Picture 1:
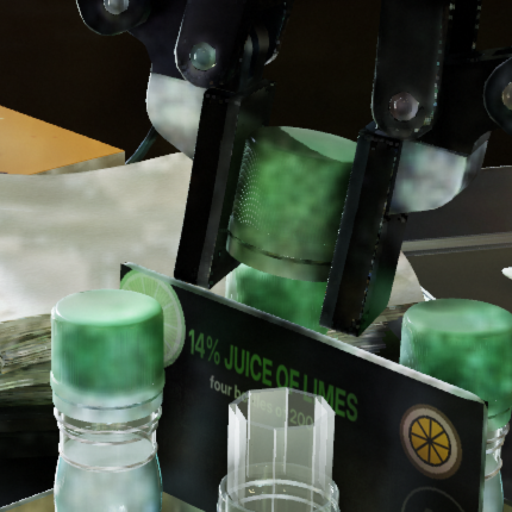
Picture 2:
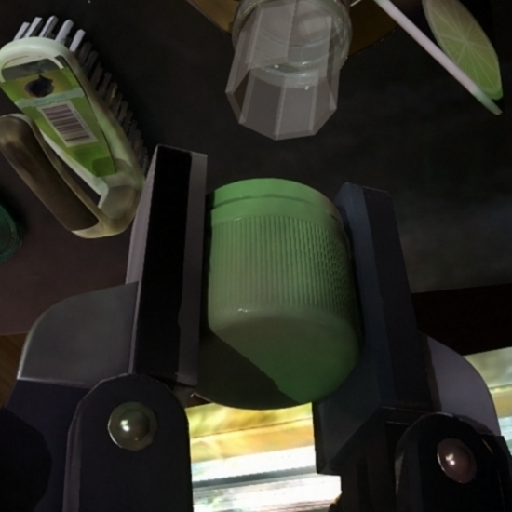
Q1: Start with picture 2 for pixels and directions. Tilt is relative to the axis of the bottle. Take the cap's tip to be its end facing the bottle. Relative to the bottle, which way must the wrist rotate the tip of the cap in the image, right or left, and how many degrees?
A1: Right, 9.0 degrees
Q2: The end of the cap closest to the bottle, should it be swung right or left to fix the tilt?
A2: It should be swung right.
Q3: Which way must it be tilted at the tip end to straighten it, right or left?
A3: right
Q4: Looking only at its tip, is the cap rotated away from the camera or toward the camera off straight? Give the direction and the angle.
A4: Away from the camera, 2.8°
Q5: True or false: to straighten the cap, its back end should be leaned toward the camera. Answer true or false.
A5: false
